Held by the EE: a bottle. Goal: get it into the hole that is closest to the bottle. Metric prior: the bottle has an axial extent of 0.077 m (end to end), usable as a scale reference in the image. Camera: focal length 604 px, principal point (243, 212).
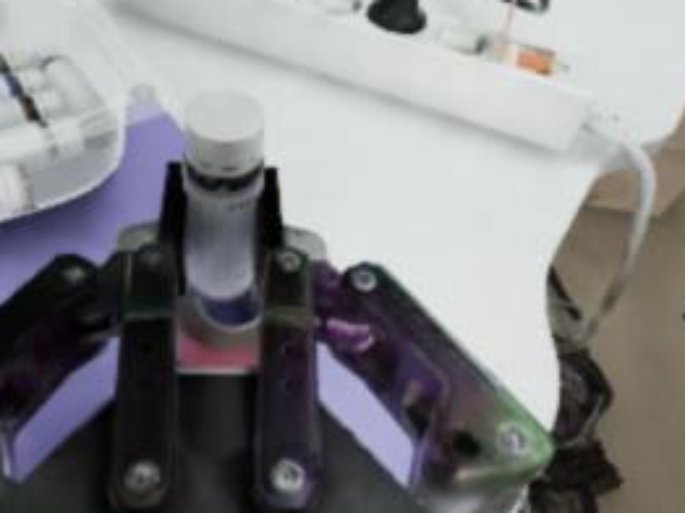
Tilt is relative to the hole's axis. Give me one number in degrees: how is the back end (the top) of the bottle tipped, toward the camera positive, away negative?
+3°

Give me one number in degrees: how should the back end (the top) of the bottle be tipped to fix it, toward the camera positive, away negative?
-3°

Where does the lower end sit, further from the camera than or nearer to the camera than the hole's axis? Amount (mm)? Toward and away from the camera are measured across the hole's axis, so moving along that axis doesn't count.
nearer, 11.6 mm

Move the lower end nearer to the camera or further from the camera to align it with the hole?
further

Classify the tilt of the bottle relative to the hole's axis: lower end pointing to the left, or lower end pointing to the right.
right

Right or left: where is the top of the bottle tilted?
left
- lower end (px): (220, 278)
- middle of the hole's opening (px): (233, 297)
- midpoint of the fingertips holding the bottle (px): (222, 188)
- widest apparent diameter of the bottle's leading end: 65 px
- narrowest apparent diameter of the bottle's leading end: 54 px
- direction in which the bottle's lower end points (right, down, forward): [-0.04, 0.64, 0.76]
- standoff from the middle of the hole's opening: 27.0 mm
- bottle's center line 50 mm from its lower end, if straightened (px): (233, 177)
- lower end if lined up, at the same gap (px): (240, 255)
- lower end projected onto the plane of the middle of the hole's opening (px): (215, 319)
